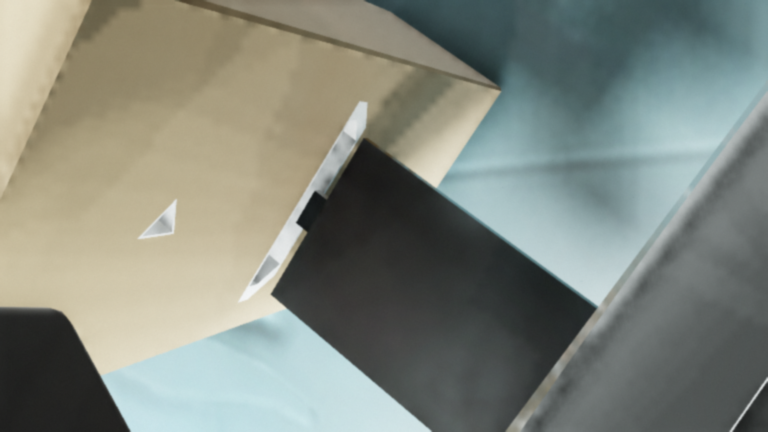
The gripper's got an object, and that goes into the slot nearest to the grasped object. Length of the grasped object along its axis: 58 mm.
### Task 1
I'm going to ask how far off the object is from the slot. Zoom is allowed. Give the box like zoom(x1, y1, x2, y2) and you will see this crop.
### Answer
zoom(120, 20, 530, 430)
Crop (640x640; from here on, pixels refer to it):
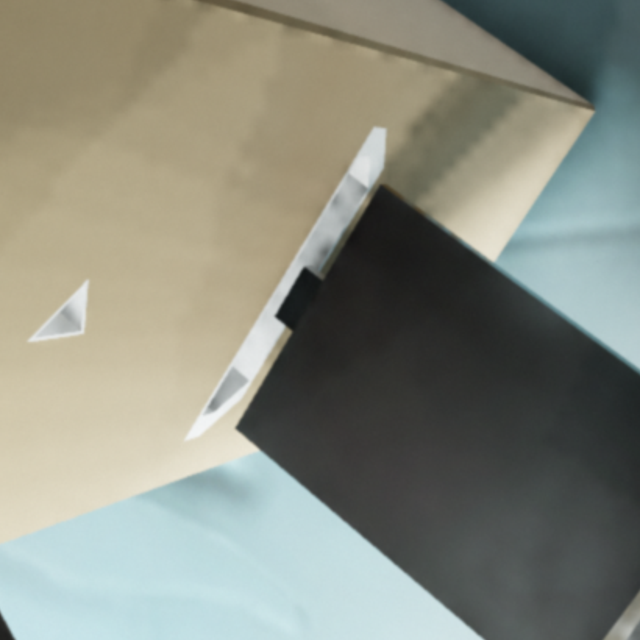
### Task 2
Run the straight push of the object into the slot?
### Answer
Yes. It's lined up and straight, so push it straight in.
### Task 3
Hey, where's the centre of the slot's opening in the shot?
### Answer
(292,289)
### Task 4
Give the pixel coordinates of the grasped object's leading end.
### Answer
(293,291)
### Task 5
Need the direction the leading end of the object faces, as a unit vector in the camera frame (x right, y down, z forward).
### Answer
[-0.76, -0.58, 0.28]
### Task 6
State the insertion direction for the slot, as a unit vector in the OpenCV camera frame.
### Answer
[-0.75, -0.60, 0.28]
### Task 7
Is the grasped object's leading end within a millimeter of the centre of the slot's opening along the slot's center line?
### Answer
Yes
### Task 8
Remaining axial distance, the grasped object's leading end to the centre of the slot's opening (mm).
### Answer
0.1 mm
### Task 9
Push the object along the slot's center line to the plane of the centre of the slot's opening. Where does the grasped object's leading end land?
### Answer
(292,290)
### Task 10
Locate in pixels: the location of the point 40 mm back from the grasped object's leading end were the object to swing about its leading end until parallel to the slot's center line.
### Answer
(623,560)
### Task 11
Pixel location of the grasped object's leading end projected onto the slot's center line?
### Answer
(293,290)
